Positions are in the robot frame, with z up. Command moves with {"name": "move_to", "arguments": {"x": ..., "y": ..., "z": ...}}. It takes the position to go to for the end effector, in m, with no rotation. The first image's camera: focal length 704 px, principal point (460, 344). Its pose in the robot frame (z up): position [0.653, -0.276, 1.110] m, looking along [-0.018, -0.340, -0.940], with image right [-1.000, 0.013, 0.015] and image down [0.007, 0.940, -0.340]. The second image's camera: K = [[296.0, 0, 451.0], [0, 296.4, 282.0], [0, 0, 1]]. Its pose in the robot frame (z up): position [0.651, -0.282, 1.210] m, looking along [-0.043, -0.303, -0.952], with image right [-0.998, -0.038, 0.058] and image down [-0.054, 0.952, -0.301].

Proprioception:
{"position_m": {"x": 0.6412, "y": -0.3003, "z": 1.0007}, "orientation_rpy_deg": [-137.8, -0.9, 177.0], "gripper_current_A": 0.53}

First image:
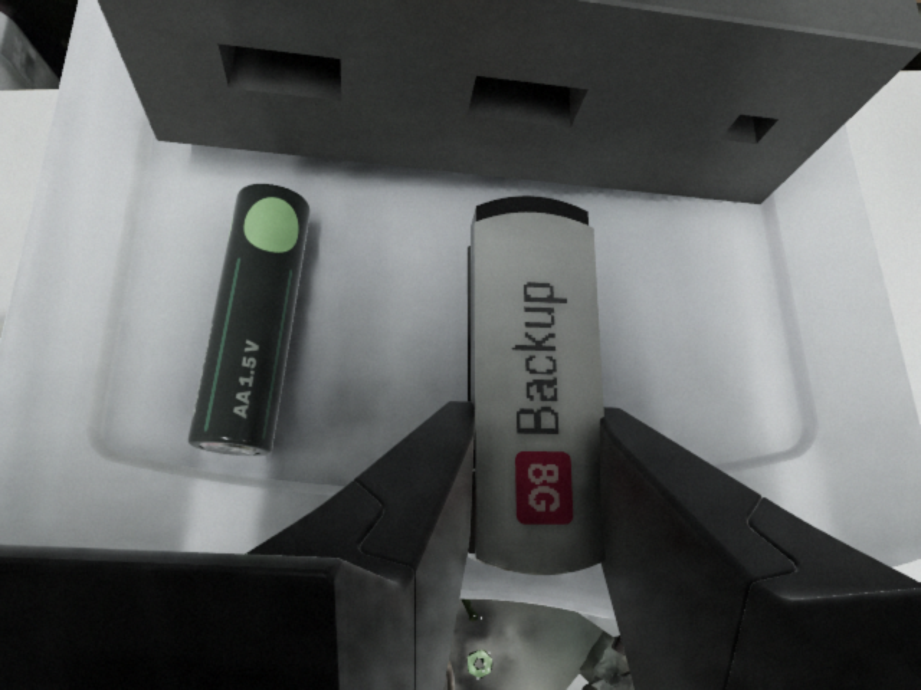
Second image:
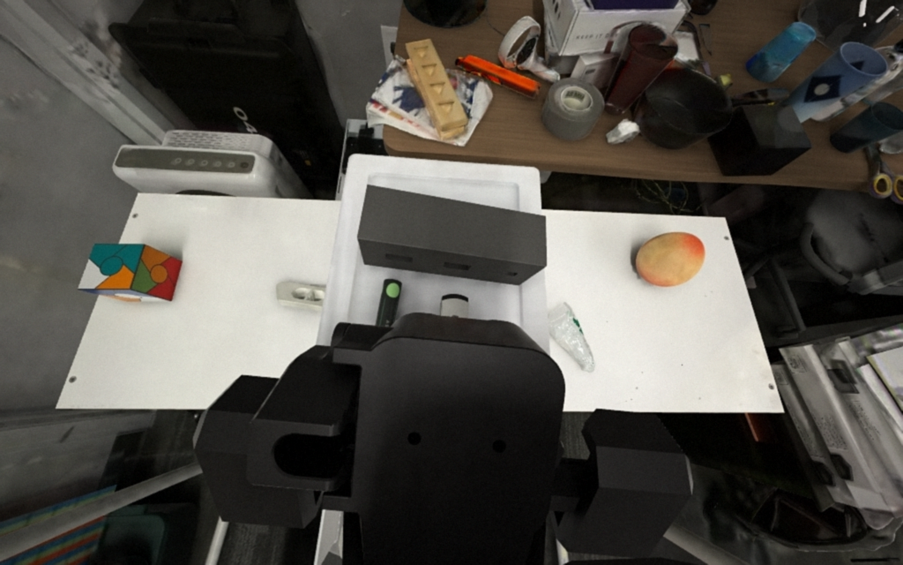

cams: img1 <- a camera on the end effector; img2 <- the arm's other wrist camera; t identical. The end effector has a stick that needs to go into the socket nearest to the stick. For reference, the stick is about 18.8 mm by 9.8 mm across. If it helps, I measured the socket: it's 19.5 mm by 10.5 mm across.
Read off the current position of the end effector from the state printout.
{"x": 0.6412, "y": -0.3003, "z": 1.0007}
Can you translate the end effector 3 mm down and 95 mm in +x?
{"name": "move_to", "arguments": {"x": 0.7362, "y": -0.3003, "z": 0.9977}}
